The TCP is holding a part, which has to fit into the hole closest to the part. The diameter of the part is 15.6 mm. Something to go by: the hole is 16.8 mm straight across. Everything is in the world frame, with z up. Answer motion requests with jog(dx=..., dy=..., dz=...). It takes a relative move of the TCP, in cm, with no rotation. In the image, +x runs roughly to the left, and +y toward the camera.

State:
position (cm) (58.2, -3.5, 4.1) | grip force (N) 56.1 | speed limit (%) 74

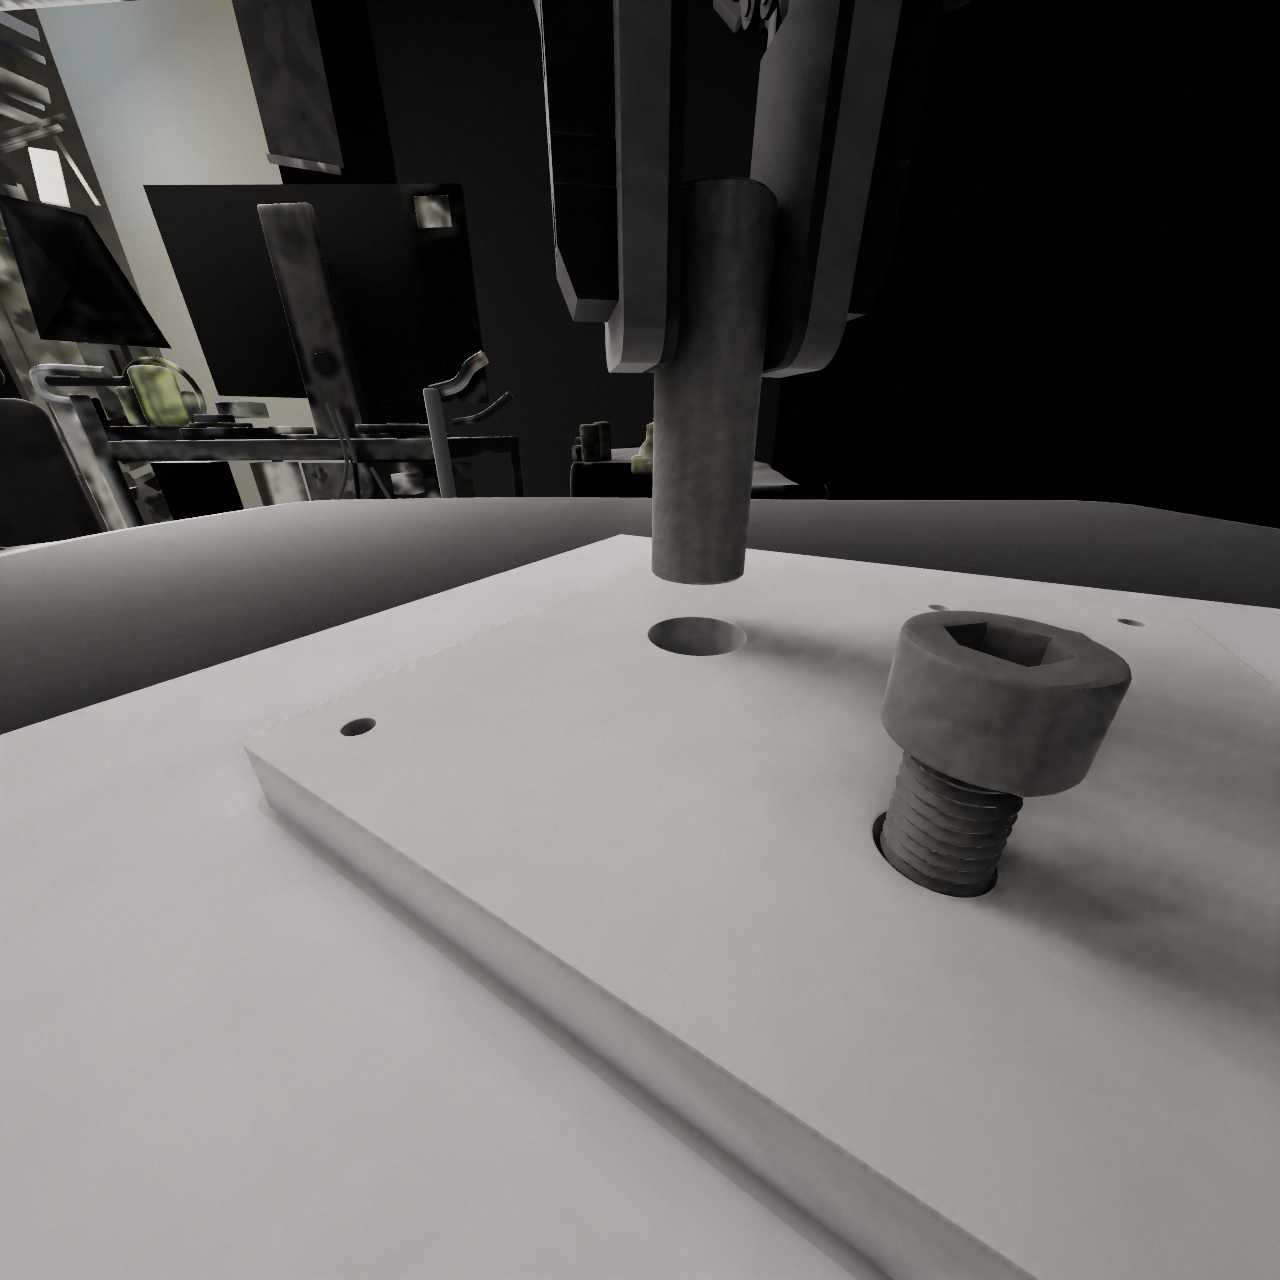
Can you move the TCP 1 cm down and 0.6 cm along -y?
jog(dx=0.0, dy=-0.6, dz=-1.0)
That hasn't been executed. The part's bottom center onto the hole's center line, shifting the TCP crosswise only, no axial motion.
jog(dx=-0.1, dy=0.3, dz=0.0)
